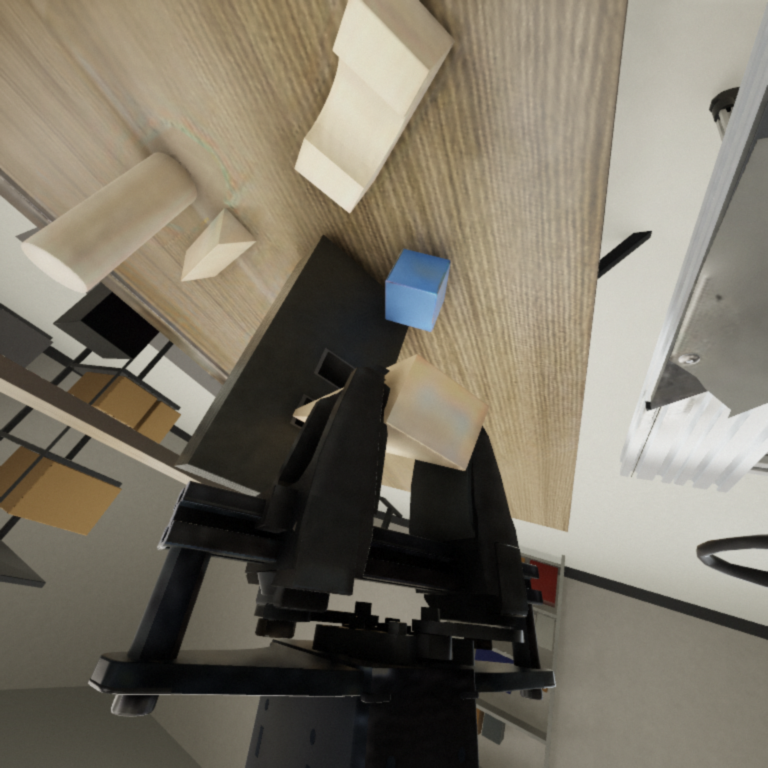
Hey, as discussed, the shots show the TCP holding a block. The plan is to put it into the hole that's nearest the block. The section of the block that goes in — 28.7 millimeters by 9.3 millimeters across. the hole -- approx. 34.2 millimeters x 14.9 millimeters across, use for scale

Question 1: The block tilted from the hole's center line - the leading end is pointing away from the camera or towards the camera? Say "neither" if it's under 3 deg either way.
Away

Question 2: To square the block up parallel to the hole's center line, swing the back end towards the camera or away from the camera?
Away

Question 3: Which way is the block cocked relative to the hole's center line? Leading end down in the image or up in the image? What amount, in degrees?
Up, 3 deg

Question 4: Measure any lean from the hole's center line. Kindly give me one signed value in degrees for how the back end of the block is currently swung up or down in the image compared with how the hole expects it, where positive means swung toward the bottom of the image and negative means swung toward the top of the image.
+3°

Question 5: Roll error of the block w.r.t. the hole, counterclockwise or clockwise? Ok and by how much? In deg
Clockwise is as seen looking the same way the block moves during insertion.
0 deg

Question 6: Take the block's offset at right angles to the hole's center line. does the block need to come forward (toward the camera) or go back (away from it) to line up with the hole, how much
back, 7.8 mm

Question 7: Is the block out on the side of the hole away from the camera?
No
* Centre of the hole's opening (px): [328, 425]
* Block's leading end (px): [319, 426]
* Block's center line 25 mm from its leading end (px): [340, 424]
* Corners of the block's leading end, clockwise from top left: [295, 408], [345, 435], [341, 442], [291, 416]
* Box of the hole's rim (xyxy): [294, 397, 358, 453]
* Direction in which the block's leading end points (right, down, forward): [-0.52, 0.13, 0.85]
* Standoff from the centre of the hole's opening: 4.9 mm
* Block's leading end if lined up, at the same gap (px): [333, 424]
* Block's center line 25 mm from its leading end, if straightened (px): [346, 419]
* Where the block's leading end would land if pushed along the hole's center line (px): [314, 427]
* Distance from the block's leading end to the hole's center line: 7.9 mm
